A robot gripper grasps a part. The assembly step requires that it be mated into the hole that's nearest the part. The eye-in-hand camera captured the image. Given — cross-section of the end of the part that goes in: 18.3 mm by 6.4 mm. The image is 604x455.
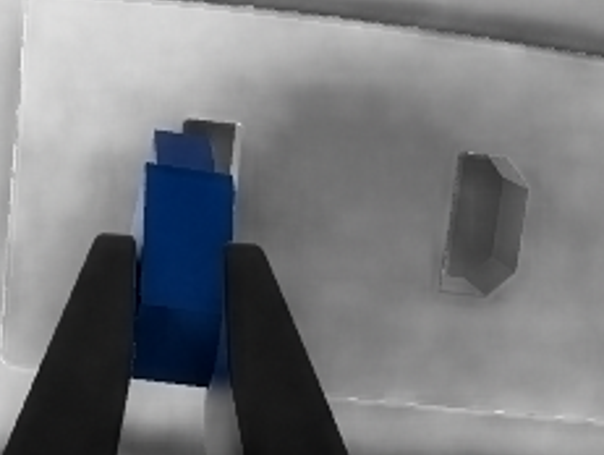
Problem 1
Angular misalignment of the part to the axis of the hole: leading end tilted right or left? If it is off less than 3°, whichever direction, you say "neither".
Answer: neither

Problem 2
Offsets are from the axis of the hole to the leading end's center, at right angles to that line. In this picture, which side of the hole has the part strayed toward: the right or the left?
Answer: It has strayed toward the left.

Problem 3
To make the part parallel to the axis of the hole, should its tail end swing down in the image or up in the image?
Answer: Up

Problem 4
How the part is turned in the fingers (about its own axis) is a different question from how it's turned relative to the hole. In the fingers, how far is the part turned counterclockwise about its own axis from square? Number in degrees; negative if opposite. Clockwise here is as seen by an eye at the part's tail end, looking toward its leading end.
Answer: -6

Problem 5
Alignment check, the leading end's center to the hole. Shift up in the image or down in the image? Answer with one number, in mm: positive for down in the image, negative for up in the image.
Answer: 1.4

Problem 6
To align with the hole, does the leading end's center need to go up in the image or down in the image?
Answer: Down

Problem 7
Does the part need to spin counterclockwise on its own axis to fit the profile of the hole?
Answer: Yes

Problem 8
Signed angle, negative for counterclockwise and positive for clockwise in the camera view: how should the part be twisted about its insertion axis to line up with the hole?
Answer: -4°

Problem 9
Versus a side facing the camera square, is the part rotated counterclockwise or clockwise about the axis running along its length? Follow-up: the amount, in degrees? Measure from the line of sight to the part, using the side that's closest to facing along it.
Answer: 13° clockwise
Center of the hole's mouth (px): (205, 196)
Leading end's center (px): (167, 200)
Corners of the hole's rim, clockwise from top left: (184, 117), (243, 124), (226, 274), (168, 268)
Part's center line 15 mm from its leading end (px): (172, 278)
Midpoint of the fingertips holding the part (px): (165, 259)
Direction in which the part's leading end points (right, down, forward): [0.02, -0.64, 0.77]

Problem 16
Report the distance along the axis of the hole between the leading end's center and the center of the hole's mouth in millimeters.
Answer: Can't tell exactly when looking along the axis: about 6 to 22 mm. A side view would settle it.
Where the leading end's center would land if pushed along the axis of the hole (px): (165, 185)
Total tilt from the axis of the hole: 25°
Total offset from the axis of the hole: 5.3 mm
